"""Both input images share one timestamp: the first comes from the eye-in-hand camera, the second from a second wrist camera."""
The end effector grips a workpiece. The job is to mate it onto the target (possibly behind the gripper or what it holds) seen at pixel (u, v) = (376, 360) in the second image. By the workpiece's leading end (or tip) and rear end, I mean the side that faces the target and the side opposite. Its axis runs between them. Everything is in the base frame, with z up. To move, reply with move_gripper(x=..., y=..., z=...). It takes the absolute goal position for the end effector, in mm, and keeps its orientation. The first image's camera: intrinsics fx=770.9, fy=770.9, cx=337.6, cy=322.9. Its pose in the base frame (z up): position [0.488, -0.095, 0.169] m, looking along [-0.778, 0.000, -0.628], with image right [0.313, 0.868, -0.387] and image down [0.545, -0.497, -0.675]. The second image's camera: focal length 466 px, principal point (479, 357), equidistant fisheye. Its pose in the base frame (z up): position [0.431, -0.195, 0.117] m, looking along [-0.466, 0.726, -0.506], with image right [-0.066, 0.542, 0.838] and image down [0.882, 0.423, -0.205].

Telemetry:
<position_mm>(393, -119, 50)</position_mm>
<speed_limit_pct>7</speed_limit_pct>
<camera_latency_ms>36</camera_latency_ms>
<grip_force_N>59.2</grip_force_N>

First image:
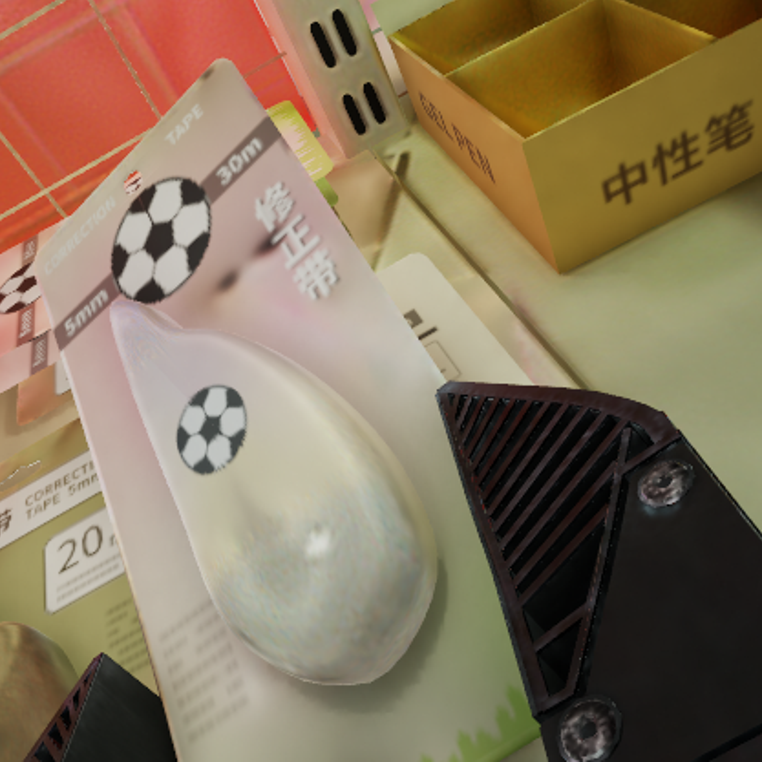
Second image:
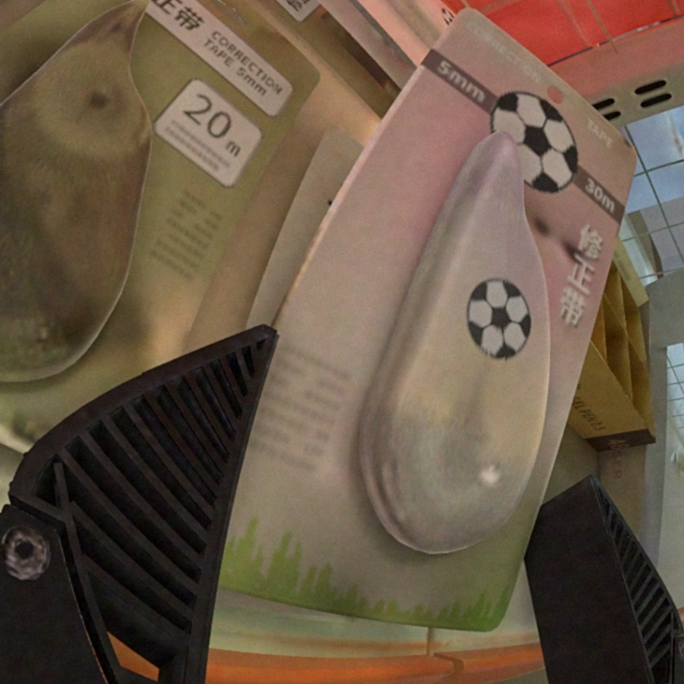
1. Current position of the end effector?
(393, -119, 50)

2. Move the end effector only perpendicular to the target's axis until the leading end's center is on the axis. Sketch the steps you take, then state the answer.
Now at (393, -119, 50)
Move by (1, 16, 0)
x: 393 + 1 = 394
y: -119 + 16 = -103
z: 50 + 0 = 50
So: move_gripper(x=394, y=-103, z=50)

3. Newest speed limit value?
7%
